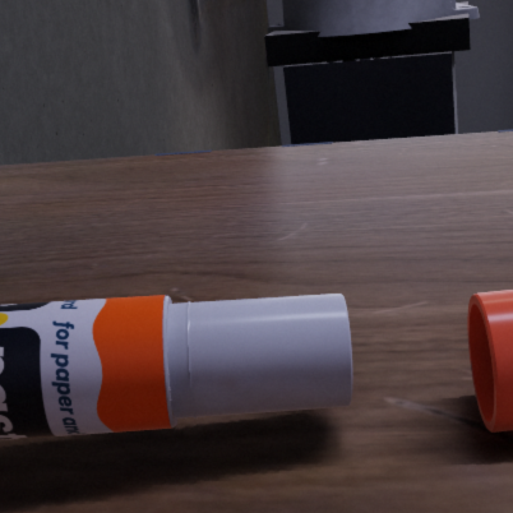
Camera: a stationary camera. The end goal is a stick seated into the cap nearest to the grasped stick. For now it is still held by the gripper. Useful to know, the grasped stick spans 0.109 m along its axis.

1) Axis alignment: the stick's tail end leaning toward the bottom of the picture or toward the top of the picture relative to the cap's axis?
Up
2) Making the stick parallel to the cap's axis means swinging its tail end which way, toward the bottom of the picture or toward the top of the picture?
Down
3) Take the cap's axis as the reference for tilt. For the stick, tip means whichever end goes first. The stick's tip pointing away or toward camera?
away
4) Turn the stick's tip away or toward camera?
toward
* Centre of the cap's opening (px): (481,362)
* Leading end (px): (345,349)
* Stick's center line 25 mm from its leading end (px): (208,358)
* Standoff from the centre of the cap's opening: 24 mm
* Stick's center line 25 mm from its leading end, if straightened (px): (209,363)
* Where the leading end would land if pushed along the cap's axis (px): (476,335)
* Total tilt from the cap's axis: 5°
